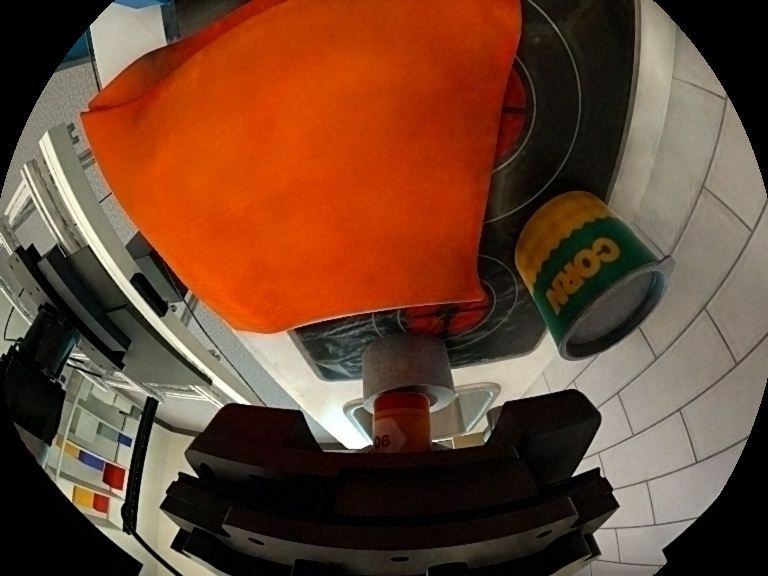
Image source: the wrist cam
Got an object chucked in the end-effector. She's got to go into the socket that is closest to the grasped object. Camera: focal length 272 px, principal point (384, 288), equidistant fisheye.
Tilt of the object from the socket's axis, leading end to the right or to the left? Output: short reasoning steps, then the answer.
Leading end at (401, 400)
20 mm back along its center line: (402, 431)
If it were straight, that would be at (404, 431)
The difference has a component of 2.3 px to the left
At about 1.74 px/mm, that's 2.3 / 1.74 = 1.3 mm
Its back end leans asin(1.3 / 20) = 4° that way, so its leading end points to the right
Answer: right

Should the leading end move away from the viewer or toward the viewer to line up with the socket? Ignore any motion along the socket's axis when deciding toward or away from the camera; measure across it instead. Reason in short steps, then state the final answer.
Leading end at (401, 400), socket at (410, 403)
Gap along the axis ≈ 1.5 mm
Pushed straight in, it lands at (401, 398)
Its miss has a component of 6.7 px toward the viewer
Scale that way ≈ 0.53 px/mm
Offset = 6.7 / 0.53 = 12.6 mm
Answer: away

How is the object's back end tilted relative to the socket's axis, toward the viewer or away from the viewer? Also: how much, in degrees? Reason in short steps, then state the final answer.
If it were straight, the object would be seen about 70° from end-on
It's seen about 71° from end-on
Its back end leans 71 - 70 = 1° away from the viewer, so its leading end points toward the viewer
Answer: away, 1°
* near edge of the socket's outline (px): (409, 393)
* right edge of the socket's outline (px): (438, 400)
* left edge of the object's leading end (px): (373, 401)
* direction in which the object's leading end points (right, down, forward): [0.00, -0.73, 0.68]
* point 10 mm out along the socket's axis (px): (411, 418)
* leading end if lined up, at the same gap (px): (410, 405)
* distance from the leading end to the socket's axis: 13.7 mm
